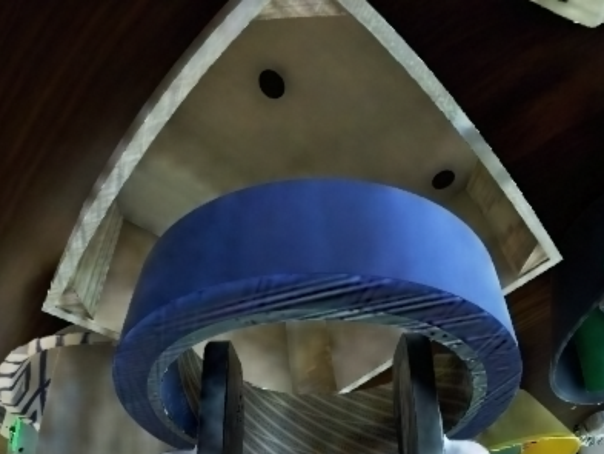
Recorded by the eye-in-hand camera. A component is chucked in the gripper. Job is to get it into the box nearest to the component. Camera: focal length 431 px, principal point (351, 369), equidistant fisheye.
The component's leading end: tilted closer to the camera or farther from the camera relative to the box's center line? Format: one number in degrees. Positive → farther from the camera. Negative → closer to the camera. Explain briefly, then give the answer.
Leading end at (317, 329)
20 mm back along its center line: (317, 396)
If it were straight, that would be at (327, 394)
The difference has a component of 1.2 px farther from the camera
At about 2.02 px/mm, that's 1.2 / 2.02 = 0.6 mm
Its back end leans asin(0.6 / 20) = 2° that way, so its leading end points closer to the camera
Answer: -2
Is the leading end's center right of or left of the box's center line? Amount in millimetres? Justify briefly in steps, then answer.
Leading end at (317, 329), box at (307, 271)
Gap along the axis ≈ 25.1 mm
Pushed straight in, it lands at (308, 266)
Its miss has a component of 1.0 px right
Scale that way ≈ 3.26 px/mm
Offset = 1.0 / 3.26 = 0.3 mm
Answer: 0.3 mm right
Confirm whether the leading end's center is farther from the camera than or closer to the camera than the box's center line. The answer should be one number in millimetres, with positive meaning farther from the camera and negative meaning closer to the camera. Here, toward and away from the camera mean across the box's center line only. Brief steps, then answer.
Leading end at (317, 329), box at (307, 271)
Gap along the axis ≈ 25.1 mm
Pushed straight in, it lands at (308, 266)
Its miss has a component of 5.1 px closer to the camera
Scale that way ≈ 2.34 px/mm
Offset = 5.1 / 2.34 = 2.2 mm
Answer: -2.2
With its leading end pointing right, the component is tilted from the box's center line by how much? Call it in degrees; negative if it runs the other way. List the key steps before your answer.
Leading end at (317, 329)
20 mm back along its center line: (317, 396)
If it were straight, that would be at (327, 394)
The difference has a component of 9.6 px left
At about 4.1 px/mm, that's 9.6 / 4.1 = 2.3 mm
Its back end leans asin(2.3 / 20) = 7° that way, so its leading end points right
Answer: 7
